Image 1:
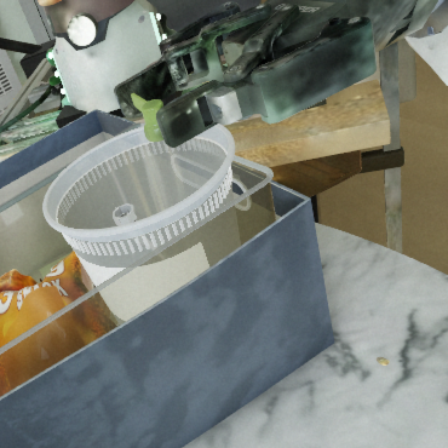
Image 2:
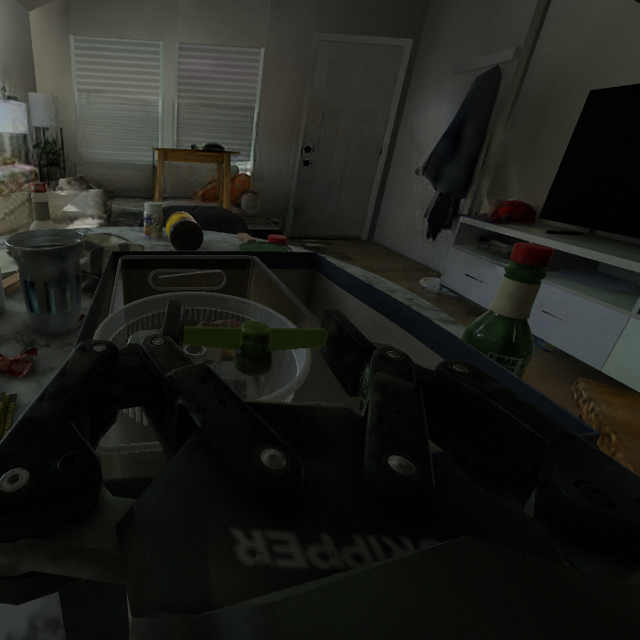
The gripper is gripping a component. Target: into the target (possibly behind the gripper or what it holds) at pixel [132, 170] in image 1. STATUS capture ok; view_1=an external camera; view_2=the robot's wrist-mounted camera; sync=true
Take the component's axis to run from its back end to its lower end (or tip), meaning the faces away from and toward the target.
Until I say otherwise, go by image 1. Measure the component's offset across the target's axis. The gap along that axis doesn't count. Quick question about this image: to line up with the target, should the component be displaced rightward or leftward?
It should be displaced leftward.
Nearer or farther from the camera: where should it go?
nearer
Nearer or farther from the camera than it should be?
farther
